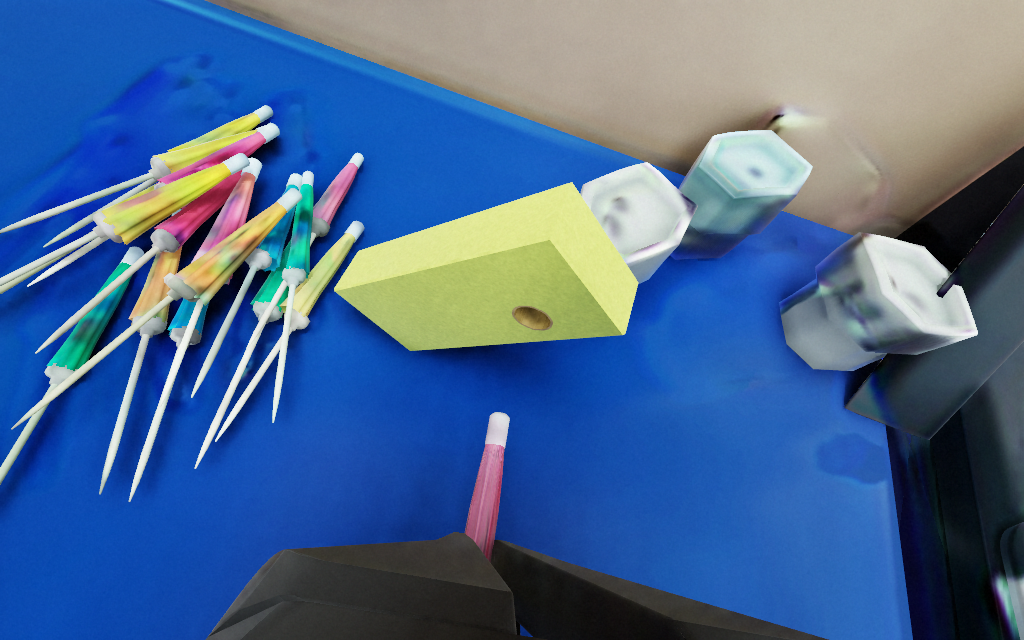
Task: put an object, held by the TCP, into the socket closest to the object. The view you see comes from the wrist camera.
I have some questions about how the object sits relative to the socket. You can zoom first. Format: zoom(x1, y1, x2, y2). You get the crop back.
zoom(310, 290, 640, 620)
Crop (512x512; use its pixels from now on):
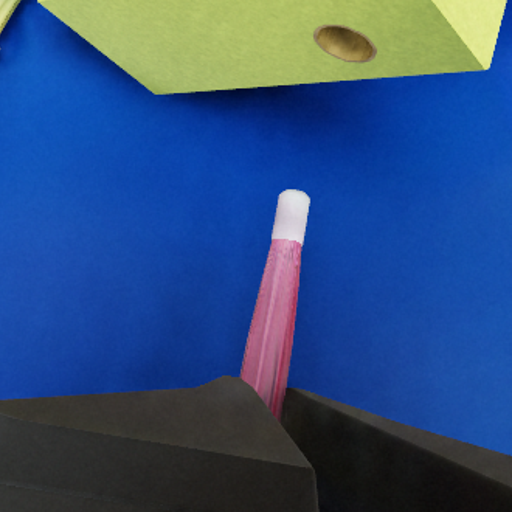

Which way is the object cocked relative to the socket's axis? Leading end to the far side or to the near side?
Near side

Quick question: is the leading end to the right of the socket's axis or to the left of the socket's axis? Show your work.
Leading end at [295, 191], socket at [344, 44]
Gap along the axis ≈ 29.1 mm
Pushed straight in, it lands at [350, 45]
Its miss has a component of 5.3 px right
Scale that way ≈ 5.56 px/mm
Offset = 5.3 / 5.56 = 1.0 mm
So: Right

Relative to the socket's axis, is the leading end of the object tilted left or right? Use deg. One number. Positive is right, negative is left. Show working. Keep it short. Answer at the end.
Leading end at [295, 191]
20 mm back along its center line: [273, 321]
If it were straight, that would be at [250, 313]
The difference has a component of 23.9 px right
At about 6.75 px/mm, that's 23.9 / 6.75 = 3.5 mm
Its rear end leans asin(3.5 / 20) = 10° that way, so its leading end points left
So: -10

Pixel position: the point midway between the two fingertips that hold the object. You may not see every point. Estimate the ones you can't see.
[252, 429]

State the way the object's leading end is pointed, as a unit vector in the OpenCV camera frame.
[0.16, -0.87, 0.46]

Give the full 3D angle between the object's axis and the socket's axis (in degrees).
10
